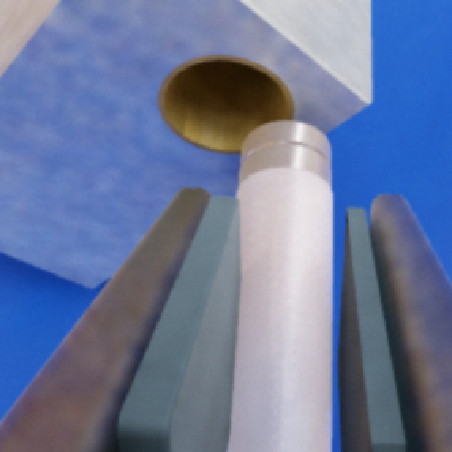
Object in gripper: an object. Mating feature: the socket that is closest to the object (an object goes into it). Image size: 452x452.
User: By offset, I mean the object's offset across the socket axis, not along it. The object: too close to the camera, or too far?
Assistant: Too far
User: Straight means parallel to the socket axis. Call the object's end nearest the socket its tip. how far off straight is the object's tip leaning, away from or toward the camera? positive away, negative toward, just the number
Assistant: -2°
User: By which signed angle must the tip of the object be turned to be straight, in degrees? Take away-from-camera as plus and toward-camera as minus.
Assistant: +2°
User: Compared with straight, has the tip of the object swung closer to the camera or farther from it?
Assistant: closer
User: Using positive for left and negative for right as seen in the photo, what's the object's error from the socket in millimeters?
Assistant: -8.4 mm
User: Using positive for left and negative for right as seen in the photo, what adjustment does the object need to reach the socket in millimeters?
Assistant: +8.4 mm
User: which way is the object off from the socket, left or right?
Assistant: right
